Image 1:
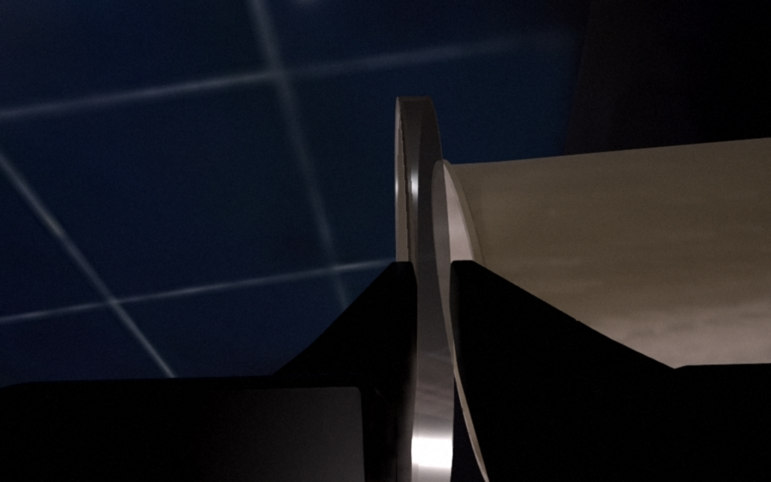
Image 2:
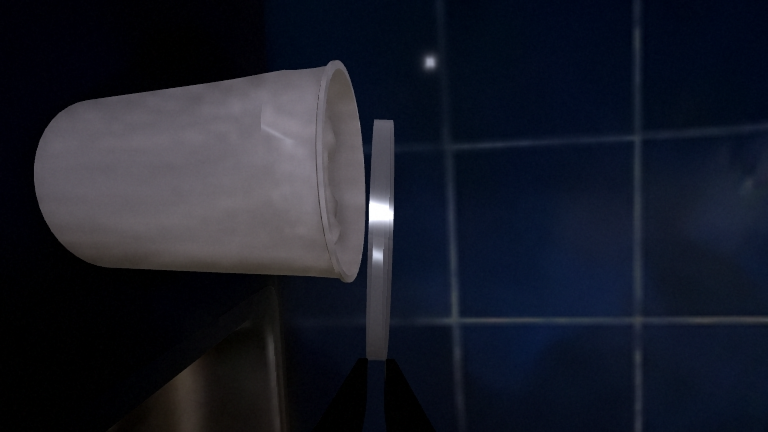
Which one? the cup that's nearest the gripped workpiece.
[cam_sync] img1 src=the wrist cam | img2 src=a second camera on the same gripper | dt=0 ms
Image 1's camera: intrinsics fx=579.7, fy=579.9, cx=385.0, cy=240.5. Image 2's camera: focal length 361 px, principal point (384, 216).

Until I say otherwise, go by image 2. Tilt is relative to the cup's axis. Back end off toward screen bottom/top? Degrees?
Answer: Toward screen bottom, 4°
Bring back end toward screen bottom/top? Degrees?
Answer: Toward screen top, 4°
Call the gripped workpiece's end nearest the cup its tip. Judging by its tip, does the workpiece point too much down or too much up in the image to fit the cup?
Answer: up
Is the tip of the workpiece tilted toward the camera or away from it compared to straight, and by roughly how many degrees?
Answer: Toward the camera, 6°
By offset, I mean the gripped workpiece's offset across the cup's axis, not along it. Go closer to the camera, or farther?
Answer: Farther.
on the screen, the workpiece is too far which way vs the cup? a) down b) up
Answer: a
